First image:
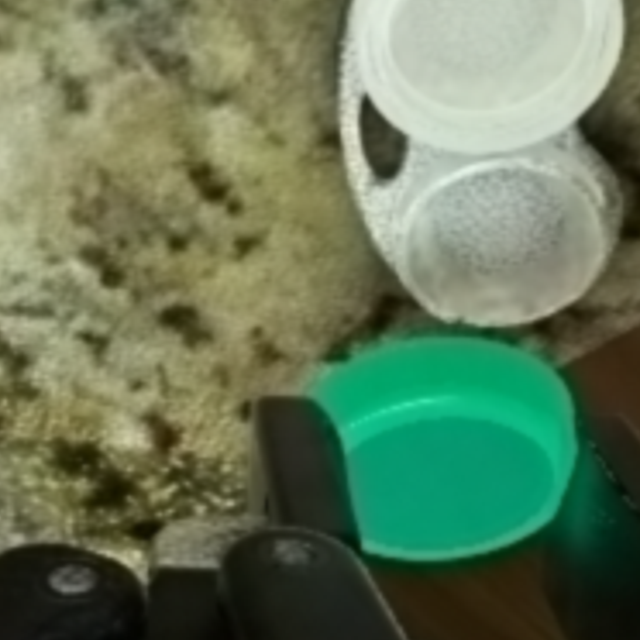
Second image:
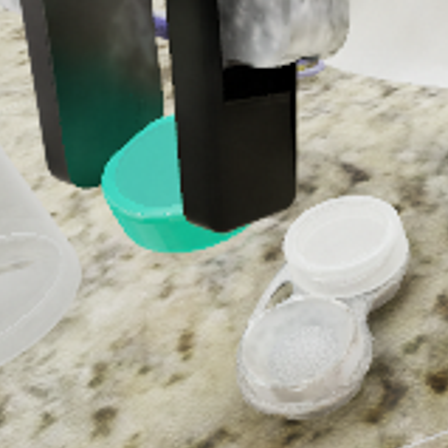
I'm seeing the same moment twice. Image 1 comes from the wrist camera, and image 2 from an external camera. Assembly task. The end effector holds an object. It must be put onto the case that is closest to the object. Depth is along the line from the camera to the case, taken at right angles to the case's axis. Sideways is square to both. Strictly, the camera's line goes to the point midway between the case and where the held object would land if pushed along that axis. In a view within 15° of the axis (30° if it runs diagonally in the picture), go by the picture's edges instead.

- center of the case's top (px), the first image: (500, 248)
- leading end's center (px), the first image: (430, 426)
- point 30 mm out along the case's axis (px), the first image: (517, 403)
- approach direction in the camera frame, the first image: [0.14, -0.66, 0.74]
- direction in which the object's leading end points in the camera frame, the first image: [0.05, -0.75, 0.66]
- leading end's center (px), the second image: (200, 192)
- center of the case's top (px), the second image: (297, 338)
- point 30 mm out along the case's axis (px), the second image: (250, 235)
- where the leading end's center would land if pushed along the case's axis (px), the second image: (264, 322)
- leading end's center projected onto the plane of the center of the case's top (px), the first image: (421, 233)

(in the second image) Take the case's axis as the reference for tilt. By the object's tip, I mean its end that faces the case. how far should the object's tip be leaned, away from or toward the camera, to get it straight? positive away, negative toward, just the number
-8°

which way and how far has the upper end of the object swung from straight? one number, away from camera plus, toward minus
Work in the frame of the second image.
-8°

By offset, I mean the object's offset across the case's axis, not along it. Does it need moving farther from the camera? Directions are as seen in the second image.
No.

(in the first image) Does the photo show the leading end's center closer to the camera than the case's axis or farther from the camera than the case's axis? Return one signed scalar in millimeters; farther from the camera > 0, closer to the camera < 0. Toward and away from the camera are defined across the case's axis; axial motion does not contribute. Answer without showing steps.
-3.8

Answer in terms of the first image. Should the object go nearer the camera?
No
